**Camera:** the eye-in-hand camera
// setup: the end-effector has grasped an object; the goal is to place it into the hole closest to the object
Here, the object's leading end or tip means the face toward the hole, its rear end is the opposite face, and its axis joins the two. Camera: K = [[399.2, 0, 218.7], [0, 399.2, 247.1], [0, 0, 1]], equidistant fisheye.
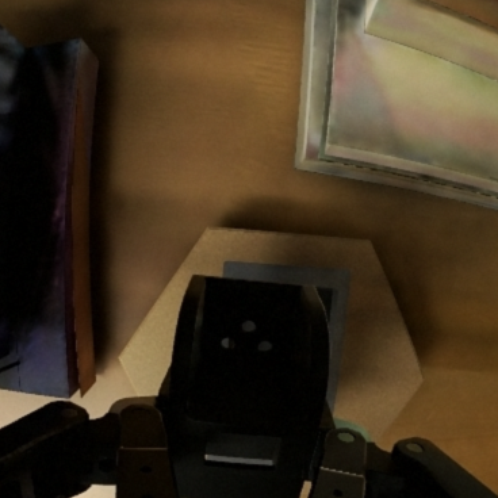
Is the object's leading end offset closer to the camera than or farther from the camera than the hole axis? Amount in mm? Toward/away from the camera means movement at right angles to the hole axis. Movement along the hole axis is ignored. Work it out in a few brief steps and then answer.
Leading end at [242, 377], hole at [277, 374]
Gap along the axis ≈ 29.1 mm
Pushed straight in, it lands at [242, 359]
Its miss has a component of 20.9 px closer to the camera
Scale that way ≈ 2.03 px/mm
Offset = 20.9 / 2.03 = 10.3 mm
Final answer: closer, 10.3 mm
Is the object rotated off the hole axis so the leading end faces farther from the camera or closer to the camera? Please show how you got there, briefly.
If it were straight, the object would be seen about 17° from end-on
It's seen about 30° from end-on
Its rear end leans 30 - 17 = 13° farther from the camera, so its leading end points closer to the camera
Final answer: closer
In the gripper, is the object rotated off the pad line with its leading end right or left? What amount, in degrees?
left, 1°
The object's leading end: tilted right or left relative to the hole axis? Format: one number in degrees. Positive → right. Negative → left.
3
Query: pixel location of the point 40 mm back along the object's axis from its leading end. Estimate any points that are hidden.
[239, 441]
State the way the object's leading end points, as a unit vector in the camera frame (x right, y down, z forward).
[0.07, -0.20, 0.98]
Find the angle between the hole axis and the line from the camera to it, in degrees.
17°
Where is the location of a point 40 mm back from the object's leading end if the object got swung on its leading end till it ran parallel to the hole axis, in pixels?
[241, 415]
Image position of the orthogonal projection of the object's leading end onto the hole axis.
[283, 395]
